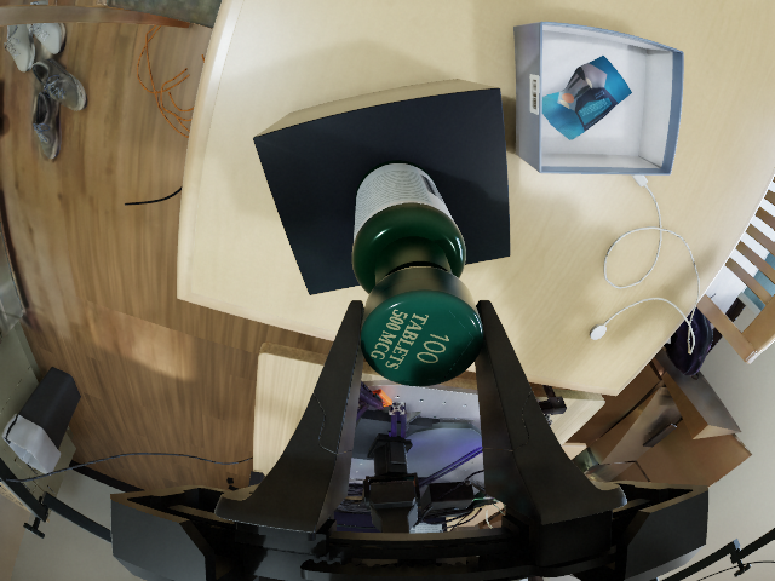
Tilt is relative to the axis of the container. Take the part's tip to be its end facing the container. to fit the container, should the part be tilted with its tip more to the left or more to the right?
left

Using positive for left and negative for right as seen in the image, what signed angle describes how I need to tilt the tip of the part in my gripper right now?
4°

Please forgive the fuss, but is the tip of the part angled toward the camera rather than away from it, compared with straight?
No

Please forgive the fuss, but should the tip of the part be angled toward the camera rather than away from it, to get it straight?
Yes
